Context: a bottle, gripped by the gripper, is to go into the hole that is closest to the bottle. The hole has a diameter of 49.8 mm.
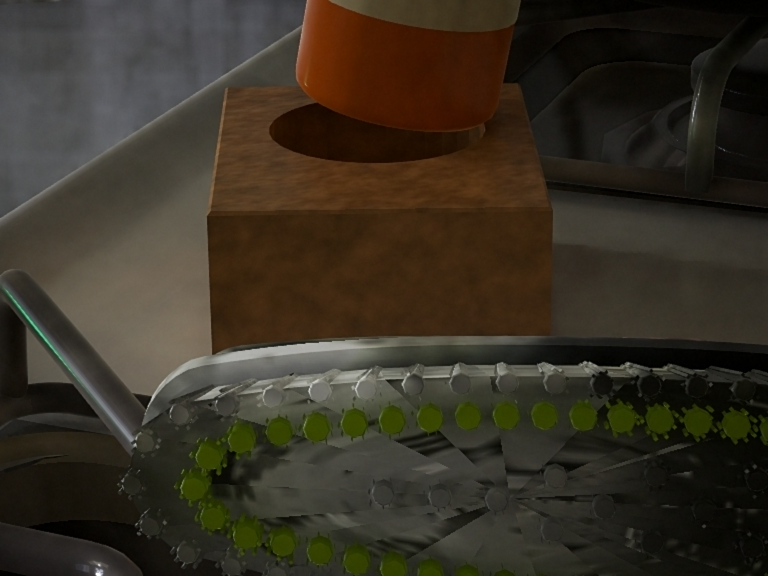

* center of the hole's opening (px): [377, 128]
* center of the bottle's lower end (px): [394, 101]
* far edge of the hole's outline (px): [377, 96]
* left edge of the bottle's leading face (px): [297, 84]
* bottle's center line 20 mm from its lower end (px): [409, 19]
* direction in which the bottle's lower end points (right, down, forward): [-0.17, 0.91, 0.37]
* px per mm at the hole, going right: 4.3
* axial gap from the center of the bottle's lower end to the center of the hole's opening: 0.40 cm
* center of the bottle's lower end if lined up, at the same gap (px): [376, 111]
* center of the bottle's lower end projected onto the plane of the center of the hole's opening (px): [394, 117]
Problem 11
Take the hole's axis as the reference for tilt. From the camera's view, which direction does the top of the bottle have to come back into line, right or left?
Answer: Left
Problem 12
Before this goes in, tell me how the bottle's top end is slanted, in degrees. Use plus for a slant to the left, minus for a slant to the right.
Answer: -10°
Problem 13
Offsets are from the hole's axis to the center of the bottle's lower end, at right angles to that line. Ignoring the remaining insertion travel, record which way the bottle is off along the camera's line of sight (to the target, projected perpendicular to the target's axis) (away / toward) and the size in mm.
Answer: Away, 8.2 mm
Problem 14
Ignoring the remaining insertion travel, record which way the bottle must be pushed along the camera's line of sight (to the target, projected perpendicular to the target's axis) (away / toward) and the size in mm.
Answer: Toward, 8.2 mm
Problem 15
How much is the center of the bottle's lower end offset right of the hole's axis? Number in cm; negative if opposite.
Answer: 0.41
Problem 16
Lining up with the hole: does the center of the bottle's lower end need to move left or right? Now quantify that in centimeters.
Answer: left, 0.41 cm
